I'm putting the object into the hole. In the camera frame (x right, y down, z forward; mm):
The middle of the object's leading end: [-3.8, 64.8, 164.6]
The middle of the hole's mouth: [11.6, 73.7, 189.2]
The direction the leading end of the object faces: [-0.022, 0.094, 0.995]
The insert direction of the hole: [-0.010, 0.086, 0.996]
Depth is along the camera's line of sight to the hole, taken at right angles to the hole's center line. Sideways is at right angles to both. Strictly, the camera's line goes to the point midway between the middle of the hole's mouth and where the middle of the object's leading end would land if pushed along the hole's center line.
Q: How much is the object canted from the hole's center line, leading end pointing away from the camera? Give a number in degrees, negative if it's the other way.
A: 0

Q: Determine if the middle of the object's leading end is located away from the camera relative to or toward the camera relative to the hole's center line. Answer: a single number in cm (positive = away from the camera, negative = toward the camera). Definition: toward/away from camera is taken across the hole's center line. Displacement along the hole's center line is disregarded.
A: -0.84

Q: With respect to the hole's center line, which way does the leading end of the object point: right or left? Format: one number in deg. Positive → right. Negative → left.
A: -1

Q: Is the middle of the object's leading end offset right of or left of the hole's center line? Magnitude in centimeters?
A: 1.49 cm left
